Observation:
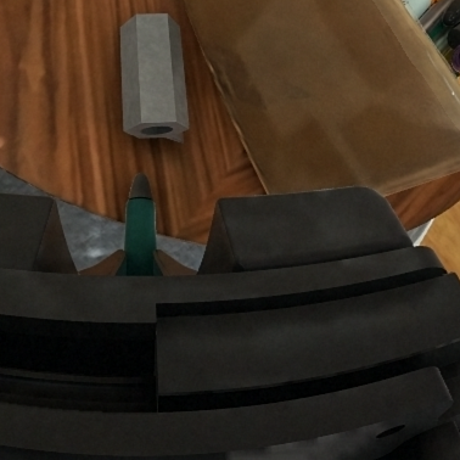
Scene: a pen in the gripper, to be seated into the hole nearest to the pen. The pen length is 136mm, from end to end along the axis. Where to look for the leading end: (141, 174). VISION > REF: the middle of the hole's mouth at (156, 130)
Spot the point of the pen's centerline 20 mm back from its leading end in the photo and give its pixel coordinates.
(140, 227)

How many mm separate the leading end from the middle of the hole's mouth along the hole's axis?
15.4 mm

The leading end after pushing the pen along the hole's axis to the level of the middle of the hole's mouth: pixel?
(138, 133)

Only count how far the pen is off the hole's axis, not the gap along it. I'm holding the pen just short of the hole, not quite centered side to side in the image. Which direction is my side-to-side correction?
Rightward.

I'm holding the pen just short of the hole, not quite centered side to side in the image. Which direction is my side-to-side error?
Leftward.

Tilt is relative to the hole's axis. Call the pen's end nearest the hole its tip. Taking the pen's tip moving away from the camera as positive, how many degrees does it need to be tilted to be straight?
-10.1°

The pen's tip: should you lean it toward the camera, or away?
toward

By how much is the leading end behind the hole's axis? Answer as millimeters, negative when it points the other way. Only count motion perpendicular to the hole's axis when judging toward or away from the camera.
2.6

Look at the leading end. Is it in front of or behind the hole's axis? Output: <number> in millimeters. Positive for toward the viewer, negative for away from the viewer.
-2.6

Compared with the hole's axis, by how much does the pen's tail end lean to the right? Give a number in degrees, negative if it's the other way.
-3.4

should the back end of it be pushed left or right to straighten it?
right

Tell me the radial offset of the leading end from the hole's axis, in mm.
7.0 mm
